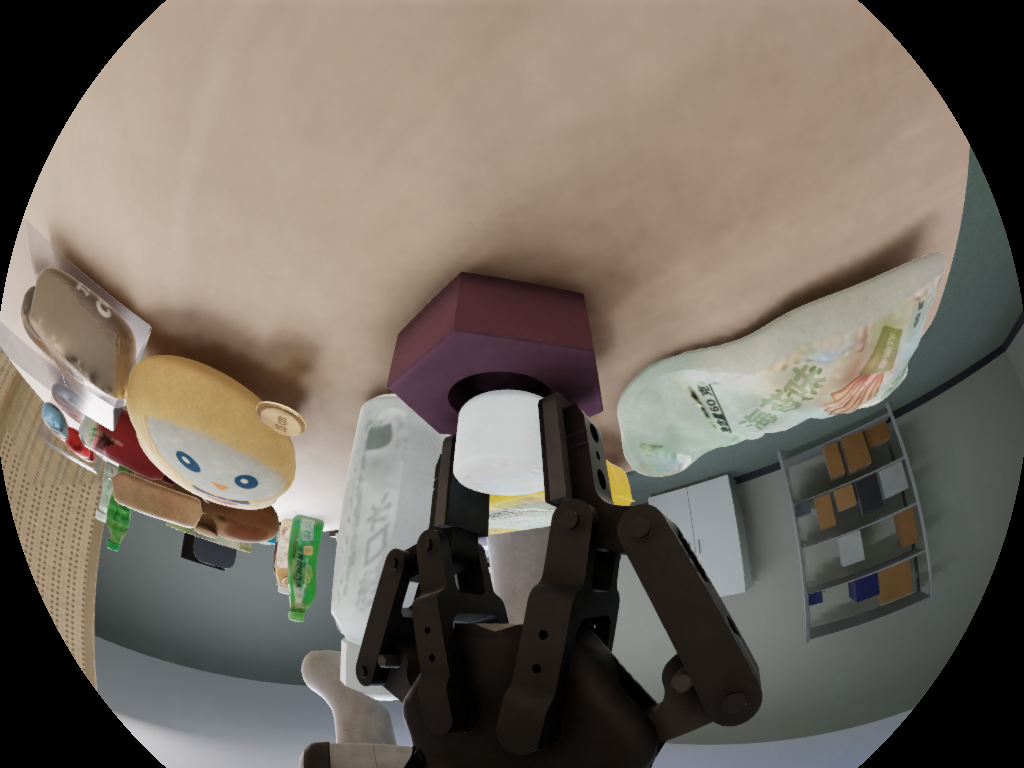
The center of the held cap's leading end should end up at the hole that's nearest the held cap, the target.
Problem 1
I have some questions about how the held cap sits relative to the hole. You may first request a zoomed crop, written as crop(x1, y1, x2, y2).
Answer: crop(380, 340, 600, 560)
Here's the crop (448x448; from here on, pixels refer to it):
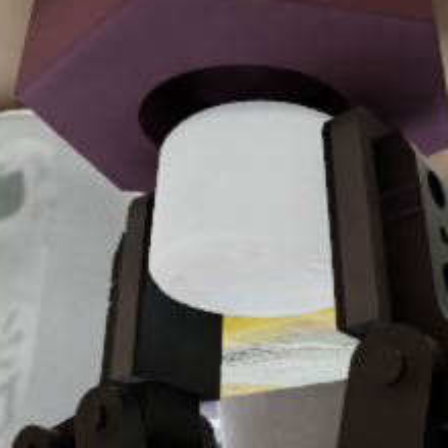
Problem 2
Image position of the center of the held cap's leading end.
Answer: (262,157)
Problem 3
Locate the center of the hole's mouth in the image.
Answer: (245,124)
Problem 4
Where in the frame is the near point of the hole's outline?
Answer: (244,64)
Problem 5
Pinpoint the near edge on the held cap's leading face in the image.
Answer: (263,97)
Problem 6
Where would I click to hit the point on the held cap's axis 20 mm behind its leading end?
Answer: (260,257)
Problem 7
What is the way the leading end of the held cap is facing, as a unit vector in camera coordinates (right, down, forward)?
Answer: [0.01, -0.80, 0.60]
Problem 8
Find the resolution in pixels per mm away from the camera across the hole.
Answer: 2.7
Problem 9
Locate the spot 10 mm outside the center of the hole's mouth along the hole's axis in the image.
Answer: (244,174)
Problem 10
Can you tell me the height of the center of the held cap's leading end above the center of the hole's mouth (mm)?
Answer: 4 mm
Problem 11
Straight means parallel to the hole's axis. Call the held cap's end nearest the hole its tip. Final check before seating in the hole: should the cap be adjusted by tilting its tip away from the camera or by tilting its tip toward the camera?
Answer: It should be adjusted by tilting its tip 5° toward the camera.
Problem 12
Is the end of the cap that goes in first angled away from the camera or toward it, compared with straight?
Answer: away
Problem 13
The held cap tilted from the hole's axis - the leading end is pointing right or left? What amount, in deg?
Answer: Right, 1°
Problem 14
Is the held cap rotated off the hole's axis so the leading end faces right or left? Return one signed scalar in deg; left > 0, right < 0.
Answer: -1
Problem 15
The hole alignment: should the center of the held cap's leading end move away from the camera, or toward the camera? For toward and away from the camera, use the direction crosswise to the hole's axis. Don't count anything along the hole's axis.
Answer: Toward
